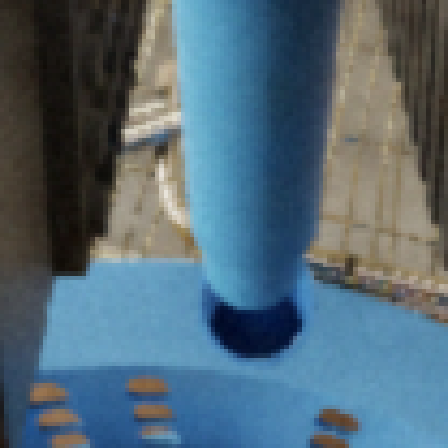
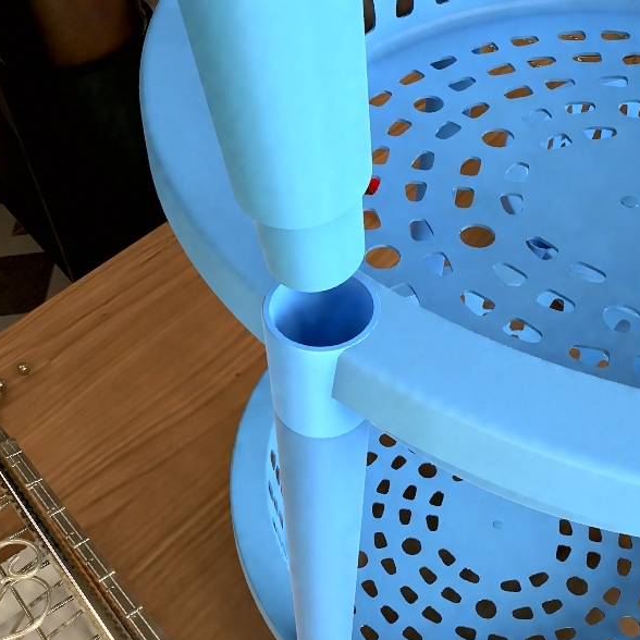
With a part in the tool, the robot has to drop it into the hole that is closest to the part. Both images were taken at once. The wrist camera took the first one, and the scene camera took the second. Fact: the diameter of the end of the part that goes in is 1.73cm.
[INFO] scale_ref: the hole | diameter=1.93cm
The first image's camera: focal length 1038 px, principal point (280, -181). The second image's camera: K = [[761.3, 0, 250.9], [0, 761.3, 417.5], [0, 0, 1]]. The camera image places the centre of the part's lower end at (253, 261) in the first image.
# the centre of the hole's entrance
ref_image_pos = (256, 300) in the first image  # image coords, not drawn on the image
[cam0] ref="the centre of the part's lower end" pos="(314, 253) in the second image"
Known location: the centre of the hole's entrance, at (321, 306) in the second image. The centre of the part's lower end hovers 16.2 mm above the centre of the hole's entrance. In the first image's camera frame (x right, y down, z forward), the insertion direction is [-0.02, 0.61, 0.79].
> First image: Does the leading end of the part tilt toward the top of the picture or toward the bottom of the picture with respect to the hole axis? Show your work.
Leading end at (253, 261)
50 mm back along its center line: (256, 105)
If it were straight, that would be at (254, 161)
The difference has a component of 56.9 px toward the top of the picture
At about 6.99 px/mm, that's 56.9 / 6.99 = 8.1 mm
Its upper end leans asin(8.1 / 50) = 9° that way, so its leading end points toward the bottom of the picture
Answer: down
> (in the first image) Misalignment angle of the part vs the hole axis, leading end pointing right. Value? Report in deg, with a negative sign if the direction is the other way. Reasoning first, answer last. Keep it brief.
Leading end at (253, 261)
50 mm back along its center line: (256, 105)
If it were straight, that would be at (254, 161)
The difference has a component of 0.7 px right
At about 7.17 px/mm, that's 0.7 / 7.17 = 0.1 mm
Its upper end leans asin(0.1 / 50) = 0° that way
Answer: 0
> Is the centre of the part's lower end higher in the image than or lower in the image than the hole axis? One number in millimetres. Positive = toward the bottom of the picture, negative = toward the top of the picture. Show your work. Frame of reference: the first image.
Leading end at (253, 261), hole at (256, 300)
Gap along the axis ≈ 16.2 mm
Pushed straight in, it lands at (253, 285)
Its miss has a component of 15.5 px toward the top of the picture
Scale that way ≈ 5.74 px/mm
Offset = 15.5 / 5.74 = 2.7 mm
Answer: -2.7
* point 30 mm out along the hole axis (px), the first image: (257, 255)
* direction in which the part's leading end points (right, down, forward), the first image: [-0.03, 0.73, 0.68]
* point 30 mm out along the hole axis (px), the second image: (319, 176)
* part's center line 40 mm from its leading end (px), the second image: (279, 49)
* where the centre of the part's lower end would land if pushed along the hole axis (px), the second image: (315, 316)
